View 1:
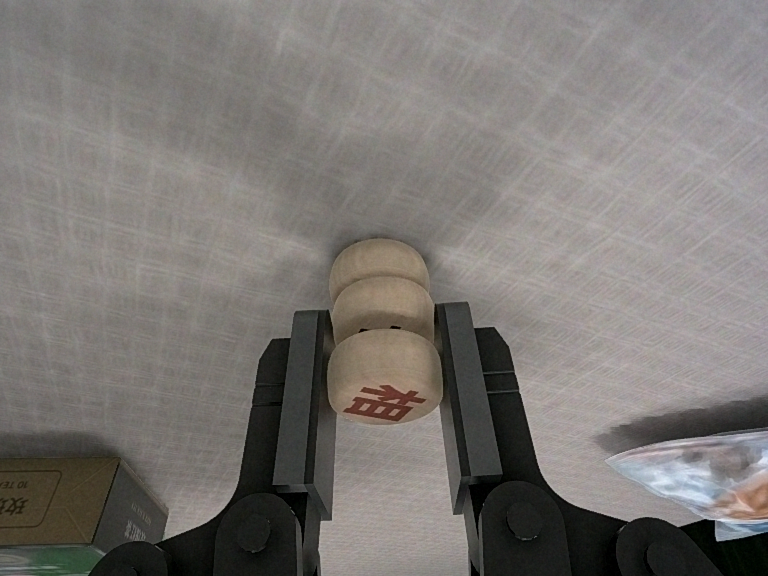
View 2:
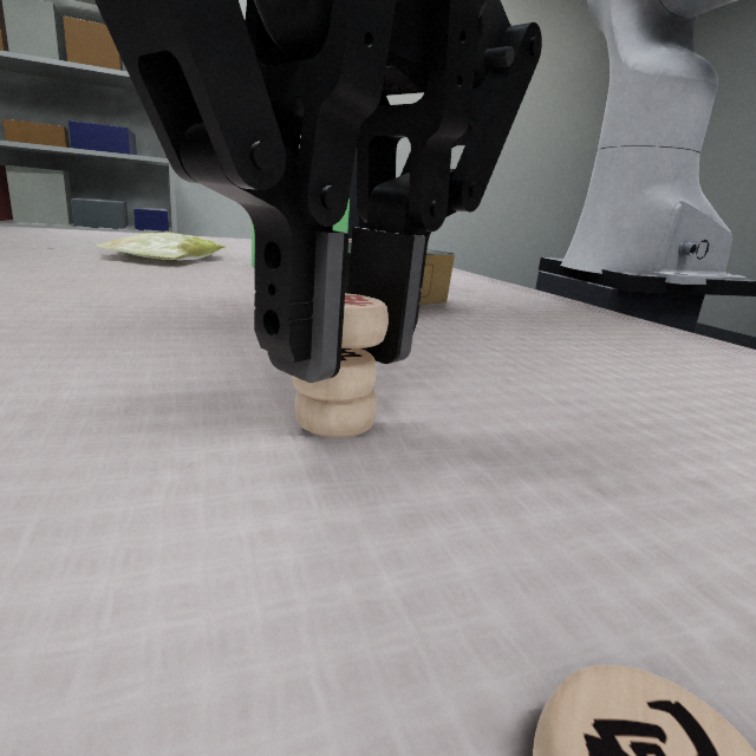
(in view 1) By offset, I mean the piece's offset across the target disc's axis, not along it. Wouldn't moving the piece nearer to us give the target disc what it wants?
No
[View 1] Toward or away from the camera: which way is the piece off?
Toward the camera
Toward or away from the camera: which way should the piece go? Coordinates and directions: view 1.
Away from the camera
